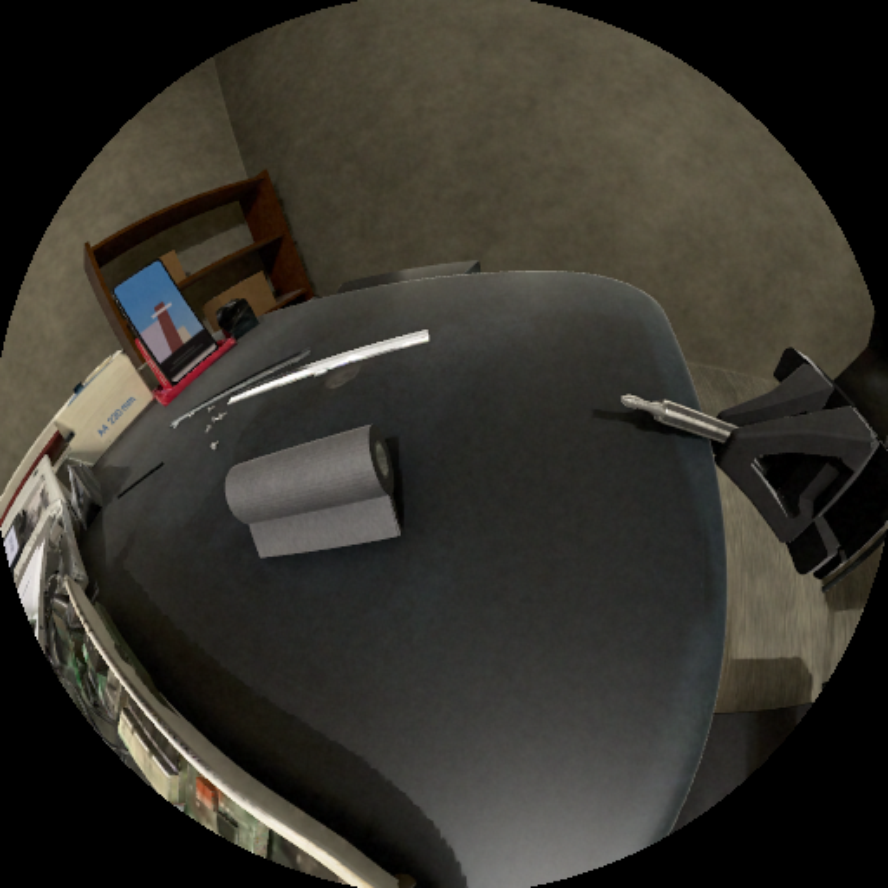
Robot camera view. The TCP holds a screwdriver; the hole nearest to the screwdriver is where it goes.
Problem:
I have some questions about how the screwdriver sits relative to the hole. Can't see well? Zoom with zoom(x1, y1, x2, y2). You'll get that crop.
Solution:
zoom(260, 170, 720, 630)
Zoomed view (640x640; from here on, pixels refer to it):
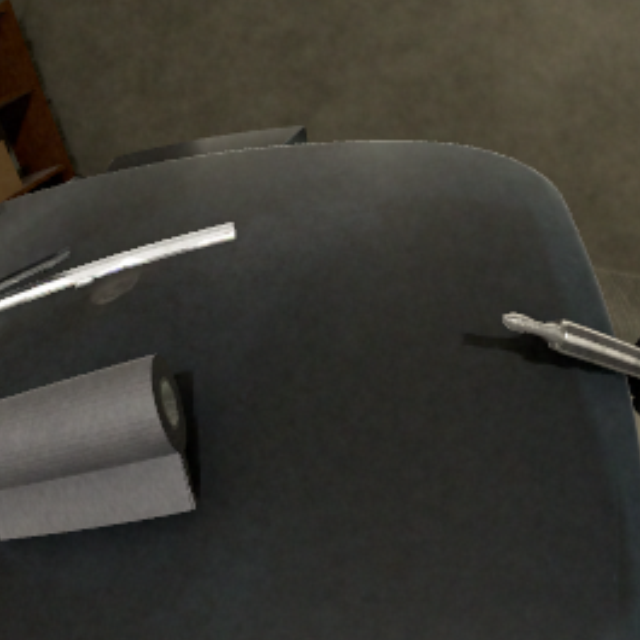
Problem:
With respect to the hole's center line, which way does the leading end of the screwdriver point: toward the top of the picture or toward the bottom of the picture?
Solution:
Up
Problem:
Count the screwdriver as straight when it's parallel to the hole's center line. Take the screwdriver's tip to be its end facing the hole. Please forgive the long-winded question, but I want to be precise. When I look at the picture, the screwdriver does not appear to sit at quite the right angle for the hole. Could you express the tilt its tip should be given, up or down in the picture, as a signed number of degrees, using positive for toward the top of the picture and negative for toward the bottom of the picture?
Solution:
-24°
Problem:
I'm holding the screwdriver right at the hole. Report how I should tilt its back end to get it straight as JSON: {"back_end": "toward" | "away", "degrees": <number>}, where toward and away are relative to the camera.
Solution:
{"back_end": "toward", "degrees": 5}
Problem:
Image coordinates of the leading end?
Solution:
[502, 317]
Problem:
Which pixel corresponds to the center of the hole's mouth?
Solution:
[169, 403]
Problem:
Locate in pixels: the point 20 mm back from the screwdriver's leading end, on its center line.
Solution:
[575, 340]
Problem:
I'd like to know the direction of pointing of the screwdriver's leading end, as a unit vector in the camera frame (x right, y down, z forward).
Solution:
[-0.98, -0.18, -0.02]
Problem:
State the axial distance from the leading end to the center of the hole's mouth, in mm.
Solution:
65.1 mm
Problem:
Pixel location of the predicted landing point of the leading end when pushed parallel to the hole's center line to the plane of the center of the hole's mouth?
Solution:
[165, 402]
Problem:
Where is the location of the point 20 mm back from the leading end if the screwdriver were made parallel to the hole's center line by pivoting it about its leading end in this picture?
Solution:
[576, 299]
